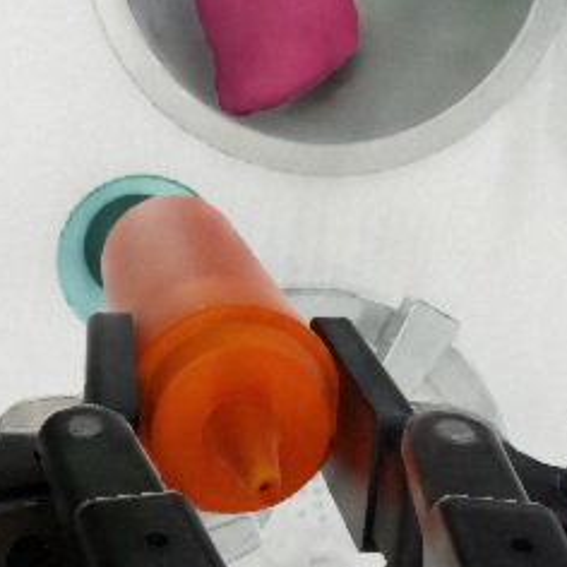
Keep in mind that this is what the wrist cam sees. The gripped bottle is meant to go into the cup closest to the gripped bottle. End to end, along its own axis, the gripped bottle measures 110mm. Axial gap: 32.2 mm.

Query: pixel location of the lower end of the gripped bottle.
[171, 262]
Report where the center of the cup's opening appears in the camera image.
[142, 261]
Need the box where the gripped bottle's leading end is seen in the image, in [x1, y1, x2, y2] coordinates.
[101, 193, 242, 329]
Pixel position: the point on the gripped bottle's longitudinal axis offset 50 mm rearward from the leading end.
[201, 335]
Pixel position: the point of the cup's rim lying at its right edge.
[226, 261]
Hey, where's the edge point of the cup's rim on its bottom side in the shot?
[142, 344]
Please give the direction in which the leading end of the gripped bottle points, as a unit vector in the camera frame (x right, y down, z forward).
[-0.05, -0.23, 0.97]
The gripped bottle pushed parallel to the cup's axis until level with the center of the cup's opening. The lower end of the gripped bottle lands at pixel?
[165, 254]
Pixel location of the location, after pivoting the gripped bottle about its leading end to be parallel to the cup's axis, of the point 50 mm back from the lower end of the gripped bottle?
[185, 281]
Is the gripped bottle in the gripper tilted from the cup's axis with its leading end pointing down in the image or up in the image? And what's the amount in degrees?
up, 12°
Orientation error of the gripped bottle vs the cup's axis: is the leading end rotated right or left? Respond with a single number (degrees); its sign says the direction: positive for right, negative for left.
-4
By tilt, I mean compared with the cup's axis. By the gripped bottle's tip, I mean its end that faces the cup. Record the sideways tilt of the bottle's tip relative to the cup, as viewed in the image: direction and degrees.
Left, 4°
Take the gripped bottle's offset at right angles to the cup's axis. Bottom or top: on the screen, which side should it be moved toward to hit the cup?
bottom
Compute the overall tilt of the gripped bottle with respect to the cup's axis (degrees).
12°
